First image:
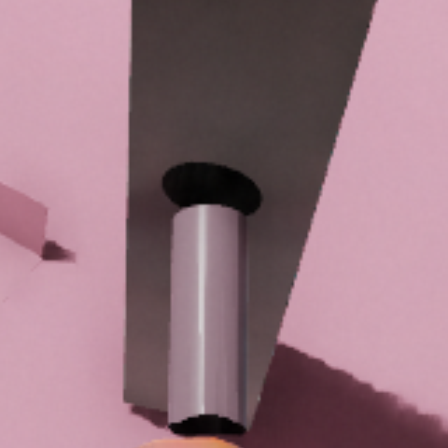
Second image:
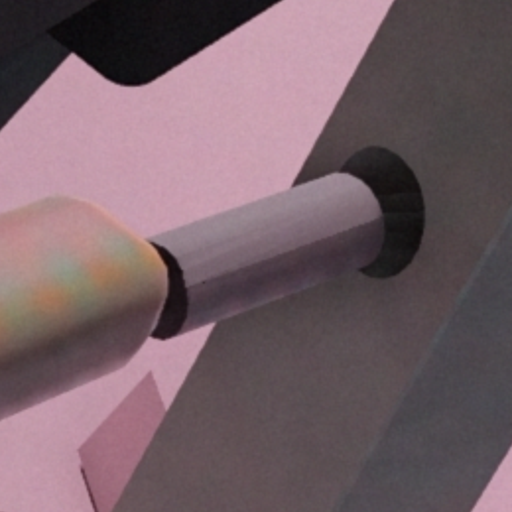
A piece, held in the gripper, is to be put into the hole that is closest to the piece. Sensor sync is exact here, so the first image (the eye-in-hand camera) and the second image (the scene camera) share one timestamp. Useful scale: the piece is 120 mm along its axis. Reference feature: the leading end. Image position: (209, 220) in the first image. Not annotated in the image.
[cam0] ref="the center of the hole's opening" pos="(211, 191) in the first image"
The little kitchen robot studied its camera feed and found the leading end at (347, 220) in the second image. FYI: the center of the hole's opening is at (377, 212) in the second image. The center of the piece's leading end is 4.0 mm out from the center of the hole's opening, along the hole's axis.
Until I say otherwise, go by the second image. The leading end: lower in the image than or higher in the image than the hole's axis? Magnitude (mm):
lower, 1 mm

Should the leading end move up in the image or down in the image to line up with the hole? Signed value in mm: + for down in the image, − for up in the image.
-1
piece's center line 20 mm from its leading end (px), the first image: (214, 377)
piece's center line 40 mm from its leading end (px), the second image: (47, 342)

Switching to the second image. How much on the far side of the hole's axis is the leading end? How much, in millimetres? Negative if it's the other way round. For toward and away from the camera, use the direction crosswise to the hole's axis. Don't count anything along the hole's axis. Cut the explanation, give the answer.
0

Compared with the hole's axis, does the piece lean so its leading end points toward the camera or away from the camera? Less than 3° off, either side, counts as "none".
away

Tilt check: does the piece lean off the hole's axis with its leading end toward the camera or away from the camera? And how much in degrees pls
away, 6°
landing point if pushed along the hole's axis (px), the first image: (216, 193)

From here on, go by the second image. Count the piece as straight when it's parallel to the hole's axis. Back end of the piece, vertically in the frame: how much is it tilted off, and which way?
13°, down

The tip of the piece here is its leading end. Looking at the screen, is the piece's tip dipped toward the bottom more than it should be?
No
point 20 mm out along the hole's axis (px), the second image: (212, 219)
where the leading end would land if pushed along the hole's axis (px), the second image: (379, 218)

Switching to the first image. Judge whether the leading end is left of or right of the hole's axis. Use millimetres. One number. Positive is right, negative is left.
1
